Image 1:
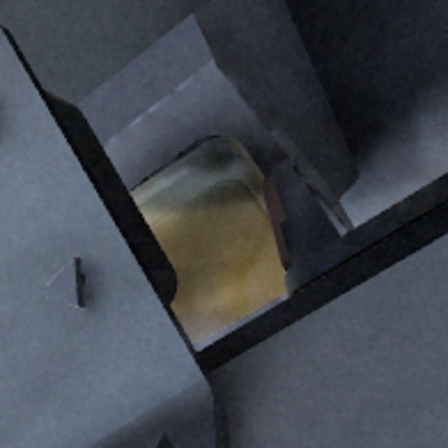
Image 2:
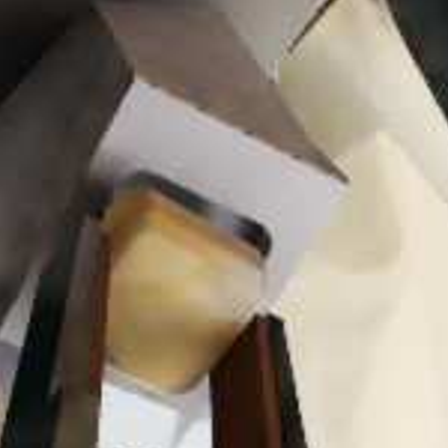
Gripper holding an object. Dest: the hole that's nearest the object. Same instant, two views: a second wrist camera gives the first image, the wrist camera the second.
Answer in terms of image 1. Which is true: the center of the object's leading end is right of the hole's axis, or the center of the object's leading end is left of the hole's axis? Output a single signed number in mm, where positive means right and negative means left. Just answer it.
1.1

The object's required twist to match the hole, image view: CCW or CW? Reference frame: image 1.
CCW

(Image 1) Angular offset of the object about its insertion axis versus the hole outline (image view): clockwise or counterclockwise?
clockwise

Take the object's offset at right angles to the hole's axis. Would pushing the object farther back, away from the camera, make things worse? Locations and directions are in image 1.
No

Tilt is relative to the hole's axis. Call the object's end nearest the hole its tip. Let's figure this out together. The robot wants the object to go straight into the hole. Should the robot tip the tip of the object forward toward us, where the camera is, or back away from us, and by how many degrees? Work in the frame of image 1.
Forward toward us, 3 degrees.

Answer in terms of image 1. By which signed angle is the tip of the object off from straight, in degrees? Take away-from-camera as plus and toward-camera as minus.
+3°

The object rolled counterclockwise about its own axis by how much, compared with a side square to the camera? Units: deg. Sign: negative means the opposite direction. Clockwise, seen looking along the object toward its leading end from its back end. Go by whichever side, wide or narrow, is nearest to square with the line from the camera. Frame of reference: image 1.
19
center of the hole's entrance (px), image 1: (197,232)
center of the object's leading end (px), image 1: (202,230)
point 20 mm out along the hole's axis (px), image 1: (213,286)
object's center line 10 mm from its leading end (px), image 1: (209,255)
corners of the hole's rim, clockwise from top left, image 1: (80,226), (216,124), (311,238), (181,326)
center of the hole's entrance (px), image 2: (164,272)
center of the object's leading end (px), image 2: (155,282)
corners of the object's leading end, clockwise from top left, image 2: (129,175), (272,254), (177,377), (40,310)
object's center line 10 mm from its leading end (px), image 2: (161,308)
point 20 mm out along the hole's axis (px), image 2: (181,319)
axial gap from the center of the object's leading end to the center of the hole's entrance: 3.4 mm
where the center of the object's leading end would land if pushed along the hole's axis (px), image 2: (152,275)
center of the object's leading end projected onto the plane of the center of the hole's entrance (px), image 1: (200,222)
